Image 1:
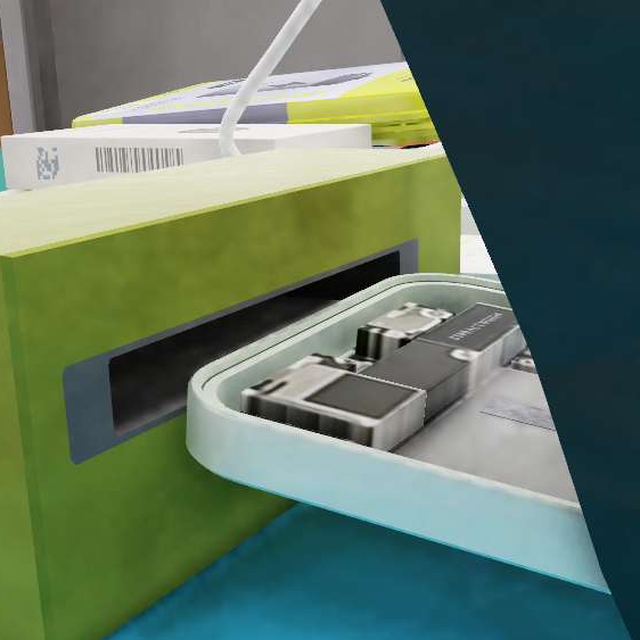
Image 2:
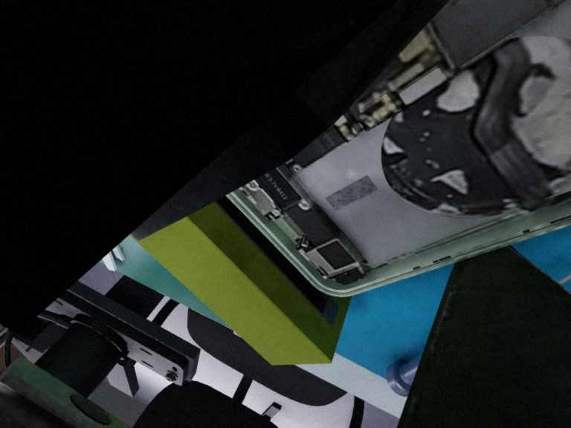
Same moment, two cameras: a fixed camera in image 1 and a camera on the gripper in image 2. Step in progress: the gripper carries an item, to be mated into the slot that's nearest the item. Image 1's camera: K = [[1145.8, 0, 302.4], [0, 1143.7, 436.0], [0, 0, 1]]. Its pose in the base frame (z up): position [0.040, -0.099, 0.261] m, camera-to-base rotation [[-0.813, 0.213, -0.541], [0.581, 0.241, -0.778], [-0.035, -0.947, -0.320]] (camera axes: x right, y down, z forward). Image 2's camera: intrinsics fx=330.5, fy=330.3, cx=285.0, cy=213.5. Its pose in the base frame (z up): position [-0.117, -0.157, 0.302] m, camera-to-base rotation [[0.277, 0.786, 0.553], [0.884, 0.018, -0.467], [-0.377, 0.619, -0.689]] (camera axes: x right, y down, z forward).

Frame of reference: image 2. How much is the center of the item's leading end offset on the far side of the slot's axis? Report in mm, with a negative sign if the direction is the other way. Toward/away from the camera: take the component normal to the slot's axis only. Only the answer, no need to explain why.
+1.4

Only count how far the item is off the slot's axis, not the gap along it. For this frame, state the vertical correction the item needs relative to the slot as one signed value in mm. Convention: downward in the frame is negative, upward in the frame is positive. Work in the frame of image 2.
-1.9 mm

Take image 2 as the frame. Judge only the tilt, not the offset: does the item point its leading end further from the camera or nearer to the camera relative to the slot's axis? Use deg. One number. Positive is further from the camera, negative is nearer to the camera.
-6.1

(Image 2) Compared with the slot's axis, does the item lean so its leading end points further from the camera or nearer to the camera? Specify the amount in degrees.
6.1° nearer

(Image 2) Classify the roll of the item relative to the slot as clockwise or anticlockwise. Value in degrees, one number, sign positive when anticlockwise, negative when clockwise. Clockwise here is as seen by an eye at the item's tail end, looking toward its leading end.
+1.0

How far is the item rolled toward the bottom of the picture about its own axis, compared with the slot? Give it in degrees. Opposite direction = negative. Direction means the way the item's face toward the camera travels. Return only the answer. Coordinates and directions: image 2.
+1.0
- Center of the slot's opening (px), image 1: (284, 326)
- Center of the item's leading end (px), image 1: (303, 342)
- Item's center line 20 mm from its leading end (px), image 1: (445, 375)
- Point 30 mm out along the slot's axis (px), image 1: (504, 346)
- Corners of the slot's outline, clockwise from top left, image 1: (107, 359), (399, 249), (400, 304), (114, 438)
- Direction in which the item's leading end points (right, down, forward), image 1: [-0.88, -0.24, 0.42]
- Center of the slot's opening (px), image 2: (268, 243)
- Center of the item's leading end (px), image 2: (273, 236)
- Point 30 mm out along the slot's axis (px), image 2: (330, 218)
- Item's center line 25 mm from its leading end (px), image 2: (325, 208)
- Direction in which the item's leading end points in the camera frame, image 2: [-0.72, 0.40, 0.57]
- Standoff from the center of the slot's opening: 2.2 mm
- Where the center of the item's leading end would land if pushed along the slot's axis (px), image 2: (269, 237)
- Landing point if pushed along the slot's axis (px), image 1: (288, 340)
